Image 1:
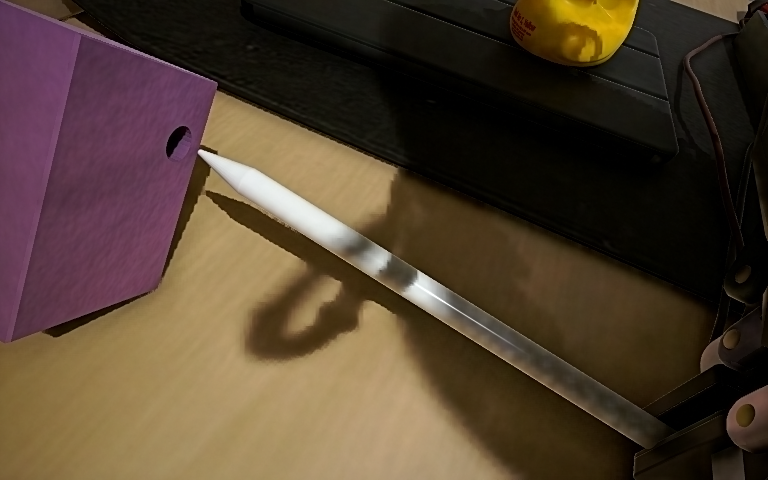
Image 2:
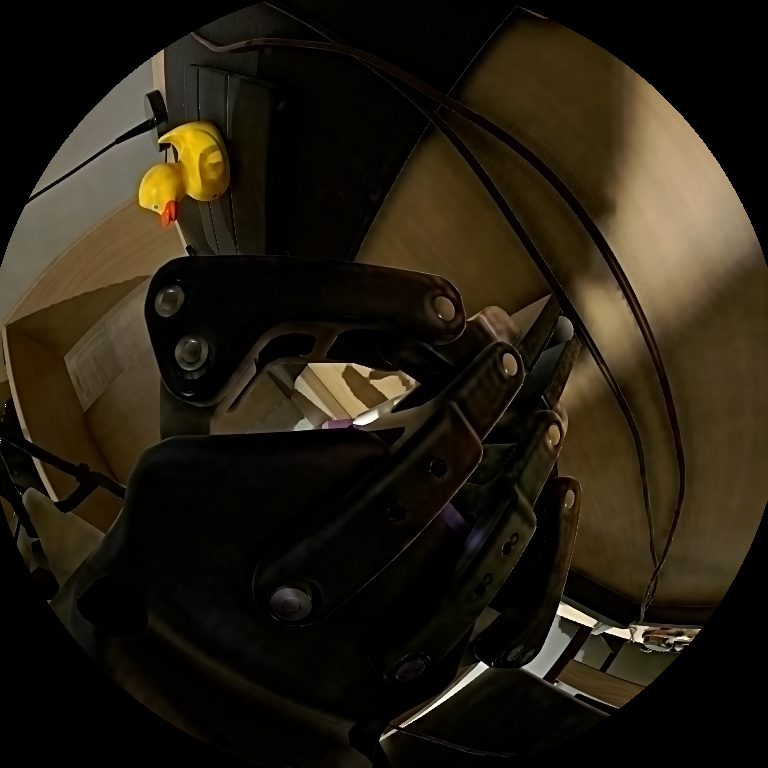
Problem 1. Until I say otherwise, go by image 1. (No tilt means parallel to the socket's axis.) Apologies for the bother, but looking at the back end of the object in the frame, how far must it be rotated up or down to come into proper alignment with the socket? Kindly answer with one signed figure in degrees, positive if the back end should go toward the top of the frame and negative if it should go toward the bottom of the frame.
+9°
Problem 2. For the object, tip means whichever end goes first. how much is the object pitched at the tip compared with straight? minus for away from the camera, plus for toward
+5°
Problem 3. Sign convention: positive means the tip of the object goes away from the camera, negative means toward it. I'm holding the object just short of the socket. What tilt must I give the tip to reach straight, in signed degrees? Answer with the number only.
5
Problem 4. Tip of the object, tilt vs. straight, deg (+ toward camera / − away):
5°
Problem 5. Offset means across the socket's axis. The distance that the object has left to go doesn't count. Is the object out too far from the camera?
Yes
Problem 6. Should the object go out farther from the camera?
No
